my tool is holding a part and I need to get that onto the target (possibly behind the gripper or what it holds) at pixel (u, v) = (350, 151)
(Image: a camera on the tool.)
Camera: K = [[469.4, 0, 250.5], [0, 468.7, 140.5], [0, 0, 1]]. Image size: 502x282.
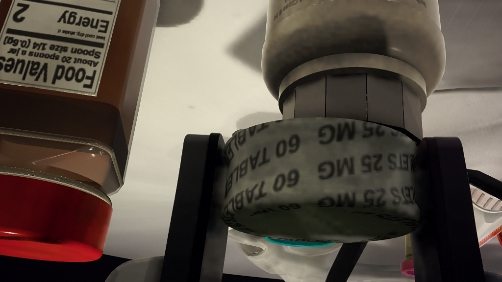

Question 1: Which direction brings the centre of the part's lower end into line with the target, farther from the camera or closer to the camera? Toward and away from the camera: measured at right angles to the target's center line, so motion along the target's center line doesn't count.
farther

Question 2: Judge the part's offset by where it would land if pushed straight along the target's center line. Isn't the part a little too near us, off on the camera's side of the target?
Yes

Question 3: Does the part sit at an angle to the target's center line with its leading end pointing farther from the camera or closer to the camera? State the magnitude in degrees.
closer, 3 degrees

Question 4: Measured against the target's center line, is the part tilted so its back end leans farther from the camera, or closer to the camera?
farther
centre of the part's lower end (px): [317, 156]
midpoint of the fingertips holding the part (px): [317, 146]
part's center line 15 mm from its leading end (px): [317, 227]
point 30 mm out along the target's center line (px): [351, 278]
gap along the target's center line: 7.7 mm
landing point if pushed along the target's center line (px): [318, 123]
